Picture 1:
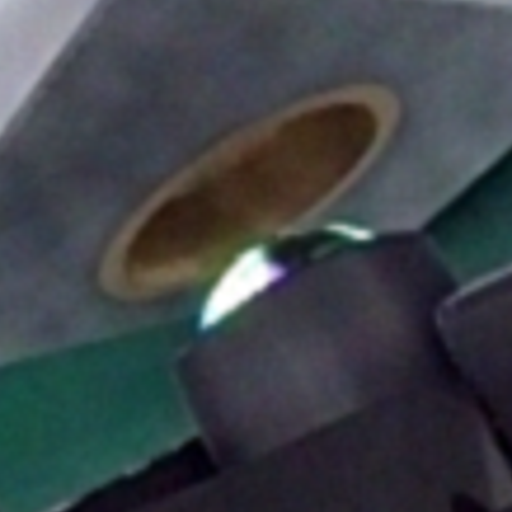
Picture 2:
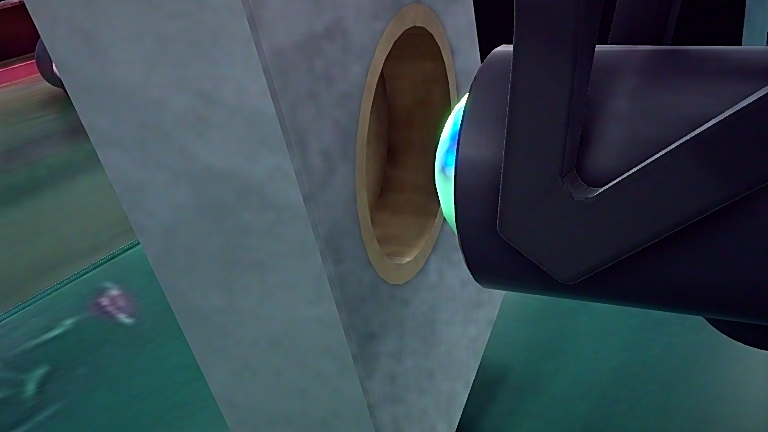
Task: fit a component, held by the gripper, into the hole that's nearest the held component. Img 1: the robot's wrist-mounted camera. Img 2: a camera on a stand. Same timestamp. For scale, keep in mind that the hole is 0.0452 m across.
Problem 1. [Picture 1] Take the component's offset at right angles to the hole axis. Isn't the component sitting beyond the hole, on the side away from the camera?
Yes
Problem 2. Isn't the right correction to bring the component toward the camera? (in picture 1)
Yes
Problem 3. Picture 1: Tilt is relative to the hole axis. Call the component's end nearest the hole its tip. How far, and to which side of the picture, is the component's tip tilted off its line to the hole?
4° to the right
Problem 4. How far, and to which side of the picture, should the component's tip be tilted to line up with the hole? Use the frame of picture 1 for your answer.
4° to the left
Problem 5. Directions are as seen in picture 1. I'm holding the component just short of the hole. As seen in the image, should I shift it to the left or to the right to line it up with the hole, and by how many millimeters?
To the right, 2.2 mm
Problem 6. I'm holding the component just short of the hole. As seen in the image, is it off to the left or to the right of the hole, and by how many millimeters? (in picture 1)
To the left, 2.2 mm
